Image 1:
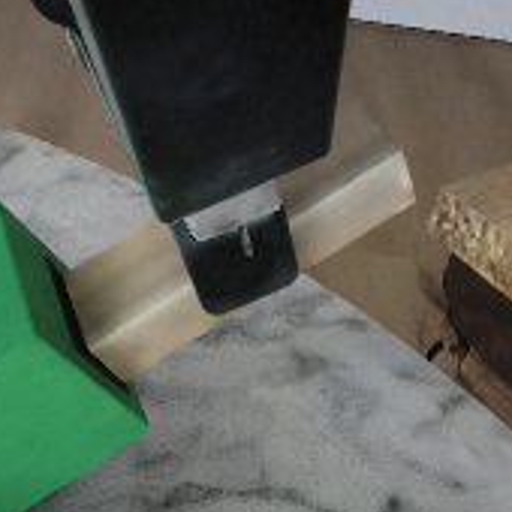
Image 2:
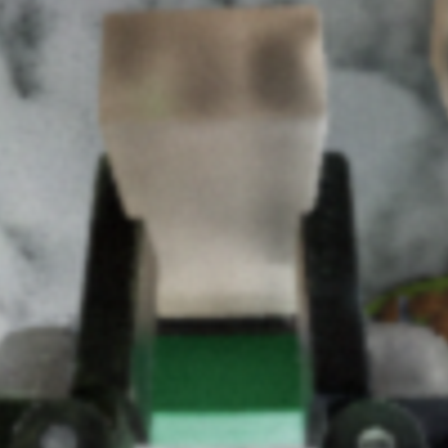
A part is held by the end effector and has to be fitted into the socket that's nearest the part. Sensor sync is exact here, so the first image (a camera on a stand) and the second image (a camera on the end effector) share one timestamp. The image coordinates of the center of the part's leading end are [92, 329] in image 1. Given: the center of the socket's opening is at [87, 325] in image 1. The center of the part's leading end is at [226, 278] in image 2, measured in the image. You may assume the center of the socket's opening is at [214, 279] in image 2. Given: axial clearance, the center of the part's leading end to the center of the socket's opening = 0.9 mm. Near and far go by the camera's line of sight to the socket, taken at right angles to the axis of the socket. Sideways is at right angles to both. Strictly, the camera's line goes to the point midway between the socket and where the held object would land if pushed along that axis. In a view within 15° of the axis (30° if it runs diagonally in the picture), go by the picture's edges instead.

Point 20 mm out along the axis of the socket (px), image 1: [157, 276]
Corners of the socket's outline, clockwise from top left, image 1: [49, 264], [95, 307], [124, 385], [77, 345]
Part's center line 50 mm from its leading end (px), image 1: [281, 209]
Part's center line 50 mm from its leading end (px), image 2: [218, 159]
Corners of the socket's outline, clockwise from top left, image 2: [138, 234], [289, 232], [292, 324], [136, 327]
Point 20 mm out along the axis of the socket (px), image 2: [209, 246]
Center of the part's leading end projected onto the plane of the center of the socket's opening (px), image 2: [227, 279]
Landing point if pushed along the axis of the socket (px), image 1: [89, 331]

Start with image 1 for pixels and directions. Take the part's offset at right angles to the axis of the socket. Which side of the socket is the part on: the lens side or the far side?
the lens side

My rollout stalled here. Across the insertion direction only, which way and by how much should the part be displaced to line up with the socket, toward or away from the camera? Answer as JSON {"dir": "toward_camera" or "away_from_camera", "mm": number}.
{"dir": "away_from_camera", "mm": 1.8}

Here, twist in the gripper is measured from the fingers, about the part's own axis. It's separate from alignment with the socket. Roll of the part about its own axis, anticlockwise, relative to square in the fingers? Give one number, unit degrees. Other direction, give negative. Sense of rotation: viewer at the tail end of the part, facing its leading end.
1

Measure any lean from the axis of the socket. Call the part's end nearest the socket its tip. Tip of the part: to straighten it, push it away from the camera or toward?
Away
